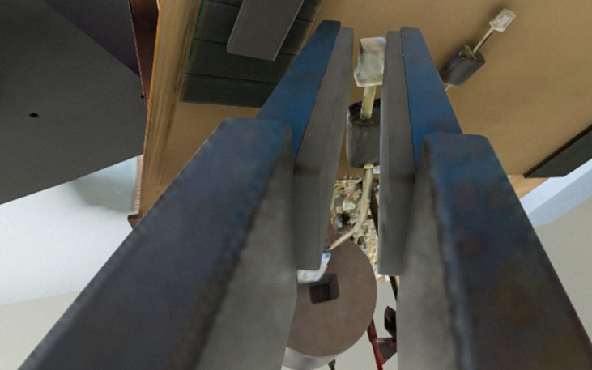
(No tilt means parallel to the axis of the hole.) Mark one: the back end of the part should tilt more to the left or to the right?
right

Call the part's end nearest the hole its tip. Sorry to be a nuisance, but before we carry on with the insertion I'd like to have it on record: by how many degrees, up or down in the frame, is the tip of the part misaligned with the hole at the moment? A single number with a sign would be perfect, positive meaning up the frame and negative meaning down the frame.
-5°

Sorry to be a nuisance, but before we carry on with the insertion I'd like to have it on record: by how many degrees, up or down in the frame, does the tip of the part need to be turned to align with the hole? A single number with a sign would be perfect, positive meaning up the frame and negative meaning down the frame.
+5°

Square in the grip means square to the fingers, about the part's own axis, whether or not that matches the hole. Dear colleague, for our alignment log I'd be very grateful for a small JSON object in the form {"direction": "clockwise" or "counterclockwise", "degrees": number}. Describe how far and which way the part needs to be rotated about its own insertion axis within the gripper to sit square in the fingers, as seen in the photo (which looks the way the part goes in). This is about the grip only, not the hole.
{"direction": "clockwise", "degrees": 18}

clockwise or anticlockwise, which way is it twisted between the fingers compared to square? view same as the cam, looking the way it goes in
anticlockwise

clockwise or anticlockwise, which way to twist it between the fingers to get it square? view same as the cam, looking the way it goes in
clockwise

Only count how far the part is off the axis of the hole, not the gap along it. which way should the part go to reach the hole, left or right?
right

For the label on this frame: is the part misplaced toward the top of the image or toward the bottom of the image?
Top

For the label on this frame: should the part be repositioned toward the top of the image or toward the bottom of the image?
Bottom
